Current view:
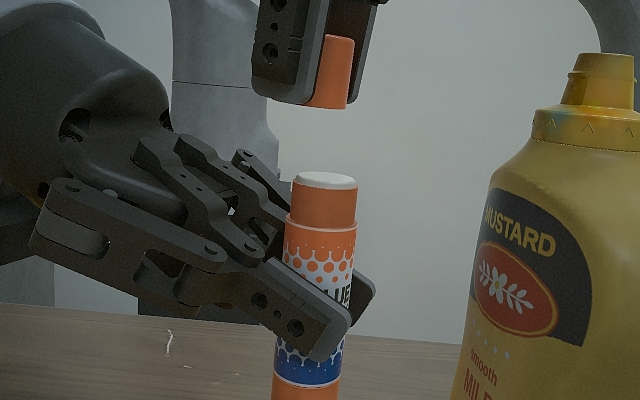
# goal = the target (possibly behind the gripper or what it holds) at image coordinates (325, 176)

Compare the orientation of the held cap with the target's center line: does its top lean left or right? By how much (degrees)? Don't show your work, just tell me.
2 deg right
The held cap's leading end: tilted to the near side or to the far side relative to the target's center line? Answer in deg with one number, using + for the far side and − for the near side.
2
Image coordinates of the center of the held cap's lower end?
(308, 103)
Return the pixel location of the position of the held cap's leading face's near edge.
(307, 106)
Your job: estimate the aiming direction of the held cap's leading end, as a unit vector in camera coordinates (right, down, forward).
[-0.13, 0.96, 0.24]
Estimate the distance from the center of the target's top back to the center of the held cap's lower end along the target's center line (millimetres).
26
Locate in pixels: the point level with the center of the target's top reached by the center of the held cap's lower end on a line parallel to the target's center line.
(302, 173)
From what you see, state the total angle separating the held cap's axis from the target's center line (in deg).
3
